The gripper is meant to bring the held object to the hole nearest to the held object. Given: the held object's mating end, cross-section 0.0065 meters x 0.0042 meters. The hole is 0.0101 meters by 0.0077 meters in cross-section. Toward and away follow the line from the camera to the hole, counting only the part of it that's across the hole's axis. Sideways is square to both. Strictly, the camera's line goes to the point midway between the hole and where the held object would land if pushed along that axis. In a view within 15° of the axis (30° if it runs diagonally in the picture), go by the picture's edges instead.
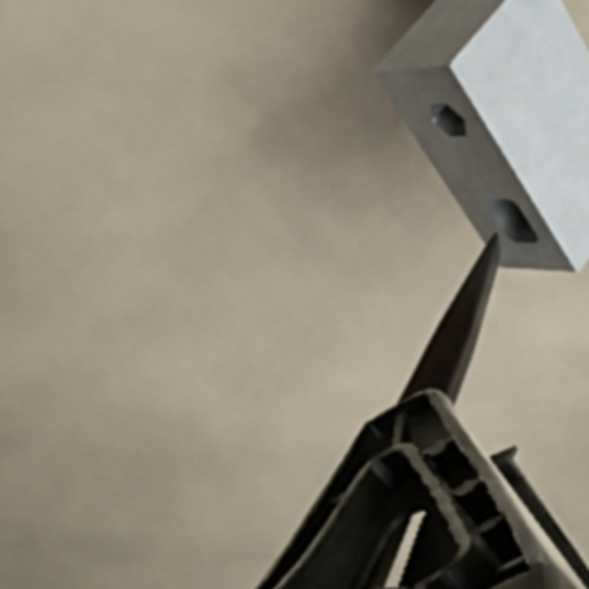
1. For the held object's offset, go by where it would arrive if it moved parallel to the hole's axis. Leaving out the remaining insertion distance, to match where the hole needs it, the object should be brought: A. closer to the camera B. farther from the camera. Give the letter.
A
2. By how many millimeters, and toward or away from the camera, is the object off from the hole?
2.8 mm away from the camera.
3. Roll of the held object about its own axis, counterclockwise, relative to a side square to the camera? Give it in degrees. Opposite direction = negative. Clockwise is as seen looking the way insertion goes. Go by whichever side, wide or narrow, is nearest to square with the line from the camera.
23
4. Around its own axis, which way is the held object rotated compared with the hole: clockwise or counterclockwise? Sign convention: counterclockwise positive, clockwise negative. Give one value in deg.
-24
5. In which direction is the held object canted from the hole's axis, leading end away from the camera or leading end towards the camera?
Away
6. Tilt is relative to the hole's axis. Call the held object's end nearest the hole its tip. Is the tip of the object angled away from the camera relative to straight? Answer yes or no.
yes
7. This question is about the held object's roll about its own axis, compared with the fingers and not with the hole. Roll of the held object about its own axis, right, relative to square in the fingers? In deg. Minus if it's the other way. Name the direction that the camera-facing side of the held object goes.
30
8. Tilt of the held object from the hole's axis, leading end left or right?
Left
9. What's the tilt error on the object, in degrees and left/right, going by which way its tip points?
11° left
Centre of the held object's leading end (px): (497, 243)
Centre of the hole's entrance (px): (512, 221)
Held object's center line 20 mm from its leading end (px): (460, 328)
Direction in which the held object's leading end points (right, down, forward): [0.31, -0.75, 0.59]
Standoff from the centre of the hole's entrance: 3.6 mm
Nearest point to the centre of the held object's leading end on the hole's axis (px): (500, 235)
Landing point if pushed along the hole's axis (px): (509, 229)
